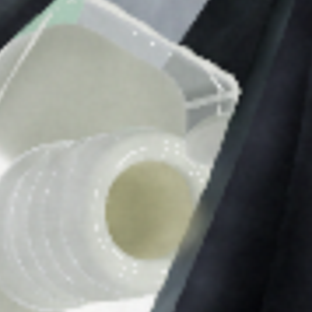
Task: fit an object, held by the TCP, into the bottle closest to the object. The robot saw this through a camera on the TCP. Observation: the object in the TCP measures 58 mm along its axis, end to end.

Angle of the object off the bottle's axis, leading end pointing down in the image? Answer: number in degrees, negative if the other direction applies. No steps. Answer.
-5
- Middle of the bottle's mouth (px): (152, 208)
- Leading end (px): (199, 140)
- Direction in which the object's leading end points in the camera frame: [-0.52, 0.14, 0.84]
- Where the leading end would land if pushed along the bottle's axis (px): (138, 155)
